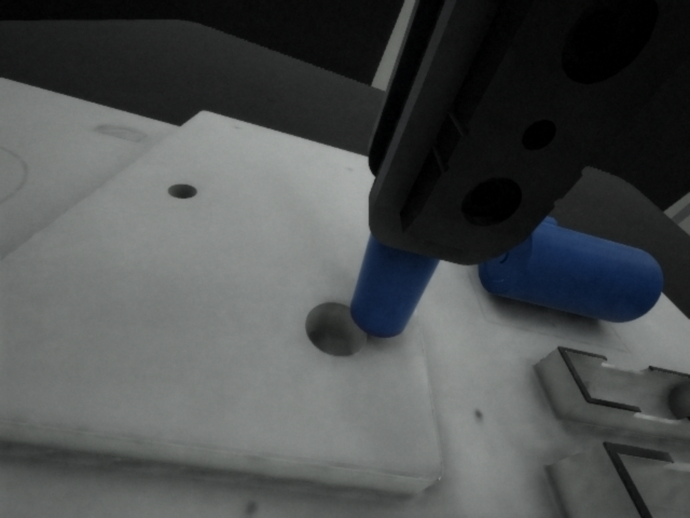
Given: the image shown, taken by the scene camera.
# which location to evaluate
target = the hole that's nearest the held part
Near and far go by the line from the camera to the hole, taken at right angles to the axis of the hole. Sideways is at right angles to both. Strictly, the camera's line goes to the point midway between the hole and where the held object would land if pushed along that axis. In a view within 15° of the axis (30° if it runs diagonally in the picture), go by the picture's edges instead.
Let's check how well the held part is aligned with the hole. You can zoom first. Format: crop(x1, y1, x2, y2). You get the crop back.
crop(220, 210, 460, 450)
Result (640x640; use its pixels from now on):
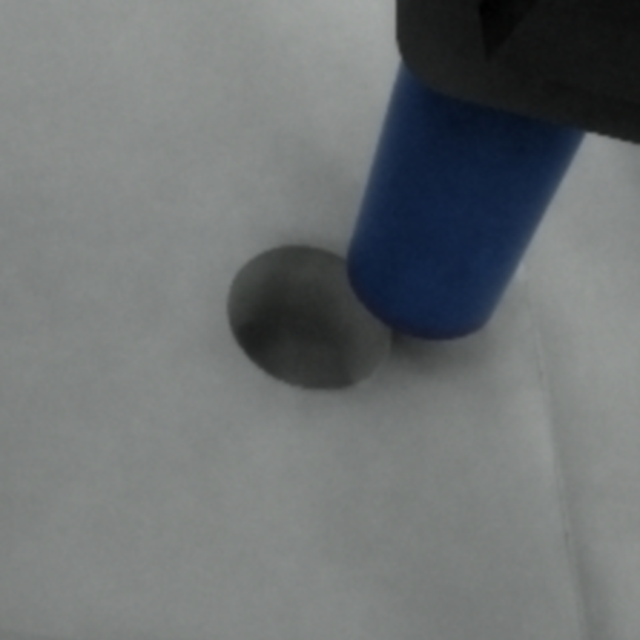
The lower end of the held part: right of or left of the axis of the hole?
Right
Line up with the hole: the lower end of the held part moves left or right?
Left
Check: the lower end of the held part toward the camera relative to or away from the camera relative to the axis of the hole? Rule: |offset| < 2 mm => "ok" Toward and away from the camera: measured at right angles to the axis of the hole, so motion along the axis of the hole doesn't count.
Away
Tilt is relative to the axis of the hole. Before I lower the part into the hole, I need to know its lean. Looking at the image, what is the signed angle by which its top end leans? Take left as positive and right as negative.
5°
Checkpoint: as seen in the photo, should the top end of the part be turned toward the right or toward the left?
right
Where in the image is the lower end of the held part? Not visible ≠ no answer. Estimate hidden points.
(422, 275)
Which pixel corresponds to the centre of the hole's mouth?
(311, 312)
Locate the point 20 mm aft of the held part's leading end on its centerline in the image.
(476, 131)
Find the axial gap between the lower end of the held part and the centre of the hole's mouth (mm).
5 mm
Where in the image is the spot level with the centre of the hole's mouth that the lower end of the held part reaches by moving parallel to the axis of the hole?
(408, 301)
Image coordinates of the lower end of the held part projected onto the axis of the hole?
(322, 284)
